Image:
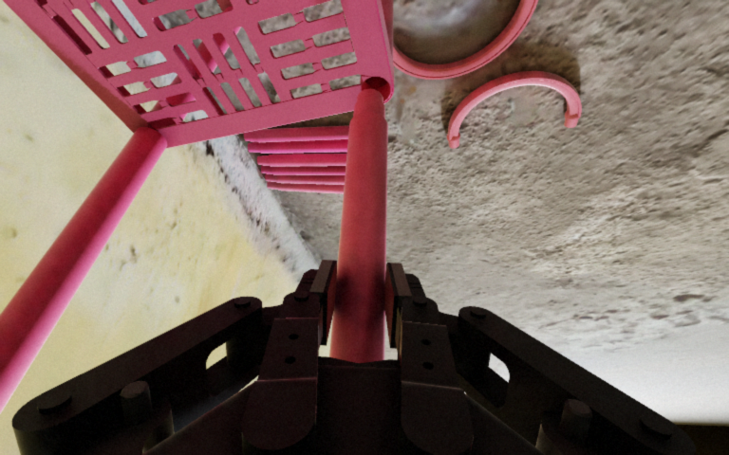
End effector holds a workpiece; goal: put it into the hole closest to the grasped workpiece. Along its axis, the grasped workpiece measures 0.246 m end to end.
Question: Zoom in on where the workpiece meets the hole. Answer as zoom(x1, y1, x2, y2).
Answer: zoom(300, 0, 460, 160)
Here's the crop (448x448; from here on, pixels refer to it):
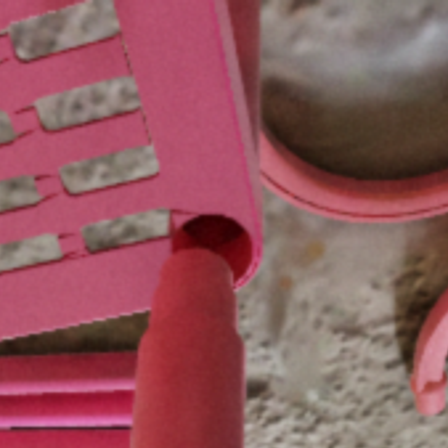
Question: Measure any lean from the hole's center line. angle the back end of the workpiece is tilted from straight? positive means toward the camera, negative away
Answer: -9°
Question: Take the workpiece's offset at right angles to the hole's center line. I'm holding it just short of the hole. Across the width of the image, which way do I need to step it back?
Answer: To the right.
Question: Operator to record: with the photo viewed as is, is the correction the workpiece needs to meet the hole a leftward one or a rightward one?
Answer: Rightward
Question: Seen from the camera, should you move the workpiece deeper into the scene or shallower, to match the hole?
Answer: Deeper
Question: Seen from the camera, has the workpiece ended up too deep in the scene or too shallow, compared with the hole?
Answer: Too shallow
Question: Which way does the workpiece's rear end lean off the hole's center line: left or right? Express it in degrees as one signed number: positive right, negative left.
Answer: 1
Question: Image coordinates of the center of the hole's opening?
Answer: (212, 252)
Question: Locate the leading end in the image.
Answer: (195, 279)
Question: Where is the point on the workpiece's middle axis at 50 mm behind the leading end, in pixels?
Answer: (187, 440)
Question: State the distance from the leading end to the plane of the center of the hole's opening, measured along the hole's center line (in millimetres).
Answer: 20 mm
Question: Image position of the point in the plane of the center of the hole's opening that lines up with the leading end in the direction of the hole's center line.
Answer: (199, 234)
